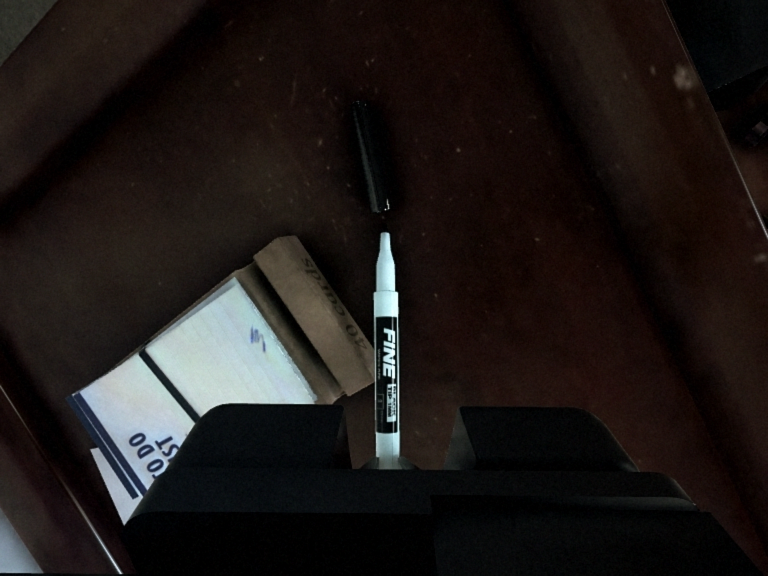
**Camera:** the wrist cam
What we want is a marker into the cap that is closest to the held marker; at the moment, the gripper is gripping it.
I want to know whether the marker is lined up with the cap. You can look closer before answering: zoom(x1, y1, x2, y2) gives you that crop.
zoom(340, 200, 440, 300)
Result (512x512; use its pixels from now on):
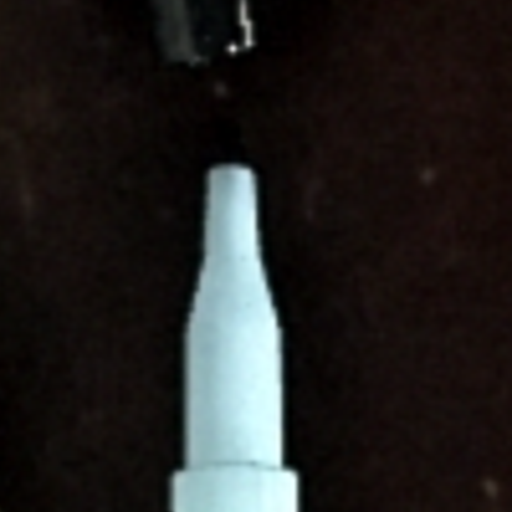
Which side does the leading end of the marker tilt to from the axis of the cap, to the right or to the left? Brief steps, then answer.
Leading end at (230, 116)
30 mm back along its center line: (234, 438)
If it were straight, that would be at (295, 432)
The difference has a component of 58.6 px to the left
At about 10.89 px/mm, that's 58.6 / 10.89 = 5.4 mm
Its back end leans asin(5.4 / 30) = 10° that way, so its leading end points to the right
Answer: right
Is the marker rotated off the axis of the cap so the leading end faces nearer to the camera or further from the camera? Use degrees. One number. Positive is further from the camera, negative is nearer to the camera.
20
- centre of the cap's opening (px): (216, 58)
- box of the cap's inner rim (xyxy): [167, 47, 266, 69]
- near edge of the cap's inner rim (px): (216, 56)
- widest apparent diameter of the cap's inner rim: 102 px
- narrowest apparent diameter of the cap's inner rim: 4 px
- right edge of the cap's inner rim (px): (267, 47)
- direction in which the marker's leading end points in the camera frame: [-0.01, -0.99, 0.17]
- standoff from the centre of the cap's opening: 5.2 mm
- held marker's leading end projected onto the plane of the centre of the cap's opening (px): (218, 60)
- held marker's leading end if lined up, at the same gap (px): (228, 116)
